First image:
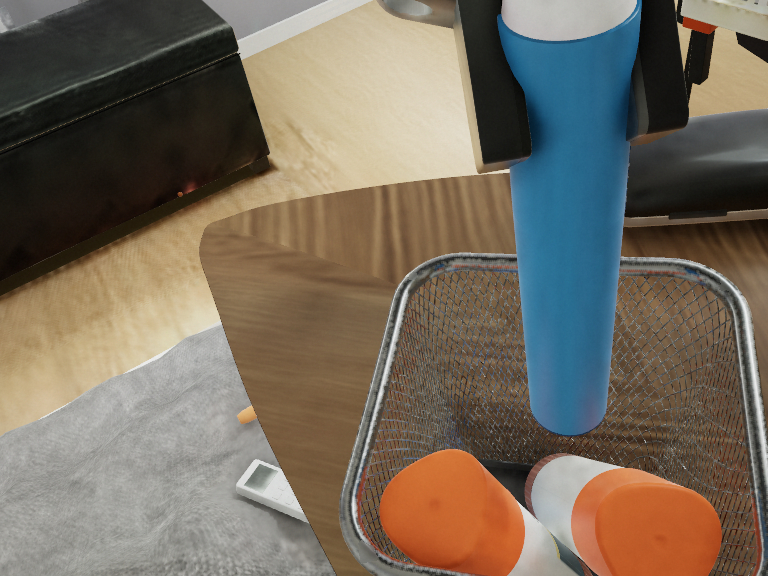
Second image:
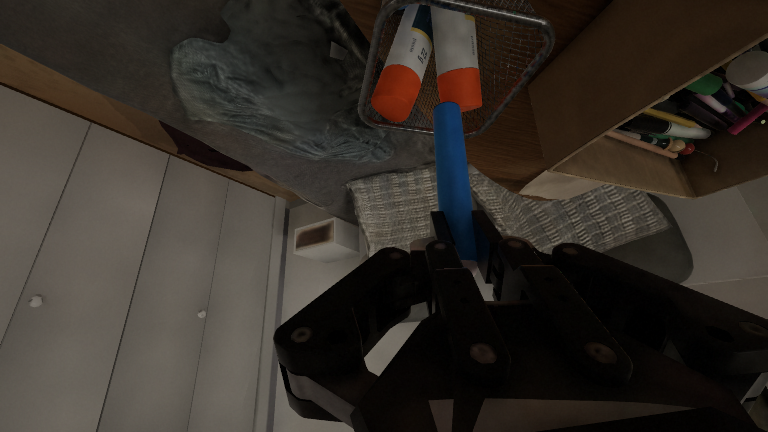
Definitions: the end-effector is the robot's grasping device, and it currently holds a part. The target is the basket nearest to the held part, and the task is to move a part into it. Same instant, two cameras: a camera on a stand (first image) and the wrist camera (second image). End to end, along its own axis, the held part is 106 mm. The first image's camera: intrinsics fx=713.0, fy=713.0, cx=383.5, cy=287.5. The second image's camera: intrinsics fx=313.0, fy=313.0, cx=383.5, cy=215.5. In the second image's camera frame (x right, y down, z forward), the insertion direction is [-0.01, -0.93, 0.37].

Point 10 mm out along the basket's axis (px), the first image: (552, 378)
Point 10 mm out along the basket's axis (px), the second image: (445, 99)
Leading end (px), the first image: (567, 403)
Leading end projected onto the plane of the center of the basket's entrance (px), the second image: (444, 96)
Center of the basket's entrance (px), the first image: (552, 399)
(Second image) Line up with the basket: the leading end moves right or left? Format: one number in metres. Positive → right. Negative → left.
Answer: 0.000
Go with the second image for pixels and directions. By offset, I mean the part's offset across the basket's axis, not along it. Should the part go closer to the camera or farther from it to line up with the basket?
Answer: Closer
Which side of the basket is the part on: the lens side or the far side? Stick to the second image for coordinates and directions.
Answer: the far side
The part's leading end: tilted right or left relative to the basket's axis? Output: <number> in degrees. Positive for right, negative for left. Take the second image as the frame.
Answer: 1
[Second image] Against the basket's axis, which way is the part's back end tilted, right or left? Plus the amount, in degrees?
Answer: Left, 1°
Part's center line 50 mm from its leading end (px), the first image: (567, 255)
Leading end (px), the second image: (446, 111)
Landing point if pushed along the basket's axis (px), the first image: (566, 429)
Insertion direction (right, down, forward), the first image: [0.17, 0.64, 0.75]
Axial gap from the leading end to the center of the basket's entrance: 0.012 m
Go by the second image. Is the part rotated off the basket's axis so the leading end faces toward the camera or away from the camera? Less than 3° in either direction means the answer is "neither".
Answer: neither
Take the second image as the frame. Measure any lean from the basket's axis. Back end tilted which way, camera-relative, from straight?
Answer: Toward the camera.
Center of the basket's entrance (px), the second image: (443, 86)
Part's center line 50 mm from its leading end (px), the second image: (452, 181)
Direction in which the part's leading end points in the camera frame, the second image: [0.00, -0.92, 0.39]
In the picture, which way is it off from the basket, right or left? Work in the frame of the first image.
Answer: right
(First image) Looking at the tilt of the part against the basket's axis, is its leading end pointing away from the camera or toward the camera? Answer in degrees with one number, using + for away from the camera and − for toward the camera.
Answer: -1
